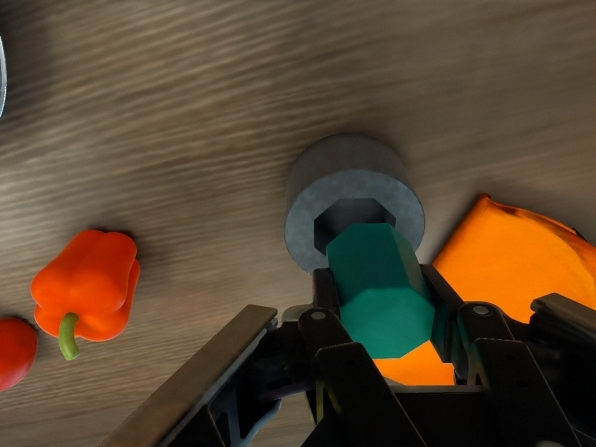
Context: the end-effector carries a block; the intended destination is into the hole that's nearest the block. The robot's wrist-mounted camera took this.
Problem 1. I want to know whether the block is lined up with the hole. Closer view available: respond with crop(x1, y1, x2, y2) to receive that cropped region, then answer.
crop(240, 190, 460, 410)
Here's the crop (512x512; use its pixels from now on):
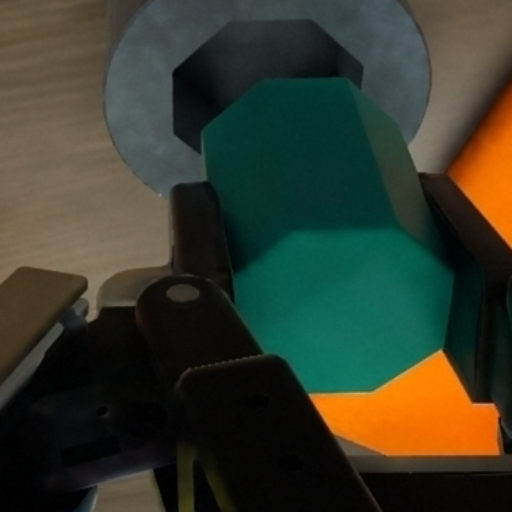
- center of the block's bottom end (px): (297, 157)
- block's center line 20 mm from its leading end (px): (314, 228)
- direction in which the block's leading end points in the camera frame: [-0.01, -0.54, 0.84]
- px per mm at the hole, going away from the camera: 4.1
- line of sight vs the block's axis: 38.6 degrees
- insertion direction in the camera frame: [0.00, -0.56, 0.83]
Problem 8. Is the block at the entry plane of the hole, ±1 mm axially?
no
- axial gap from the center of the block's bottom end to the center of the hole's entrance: 13.7 mm
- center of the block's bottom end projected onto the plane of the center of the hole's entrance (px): (287, 115)
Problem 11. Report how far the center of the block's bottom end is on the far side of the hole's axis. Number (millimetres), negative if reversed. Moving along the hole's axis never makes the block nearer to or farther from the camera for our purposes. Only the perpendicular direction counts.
4.6
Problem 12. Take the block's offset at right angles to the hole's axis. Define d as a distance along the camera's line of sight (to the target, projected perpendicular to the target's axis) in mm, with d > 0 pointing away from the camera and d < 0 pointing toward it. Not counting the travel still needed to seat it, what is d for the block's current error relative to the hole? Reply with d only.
4.6
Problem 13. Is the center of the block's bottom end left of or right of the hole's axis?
right
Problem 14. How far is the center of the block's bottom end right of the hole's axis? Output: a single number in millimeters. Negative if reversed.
3.6
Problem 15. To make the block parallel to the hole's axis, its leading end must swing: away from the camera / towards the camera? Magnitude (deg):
0.9 degrees towards
